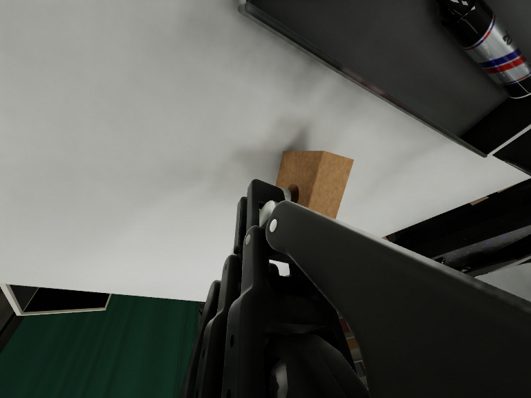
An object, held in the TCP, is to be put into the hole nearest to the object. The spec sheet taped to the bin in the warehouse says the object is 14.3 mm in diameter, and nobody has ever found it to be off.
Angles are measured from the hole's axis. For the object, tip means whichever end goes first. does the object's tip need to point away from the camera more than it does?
no

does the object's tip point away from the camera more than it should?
yes

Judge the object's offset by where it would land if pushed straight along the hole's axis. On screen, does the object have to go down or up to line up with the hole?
Up

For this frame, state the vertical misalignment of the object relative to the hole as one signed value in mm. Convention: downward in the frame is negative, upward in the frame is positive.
-1.8 mm

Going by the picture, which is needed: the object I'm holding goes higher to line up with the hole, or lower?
higher

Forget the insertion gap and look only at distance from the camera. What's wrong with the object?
Too close to the camera.

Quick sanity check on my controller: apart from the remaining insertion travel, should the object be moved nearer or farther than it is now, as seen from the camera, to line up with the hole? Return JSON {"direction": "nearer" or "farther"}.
{"direction": "farther"}

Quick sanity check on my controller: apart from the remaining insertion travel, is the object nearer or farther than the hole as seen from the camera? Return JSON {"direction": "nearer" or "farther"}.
{"direction": "nearer"}
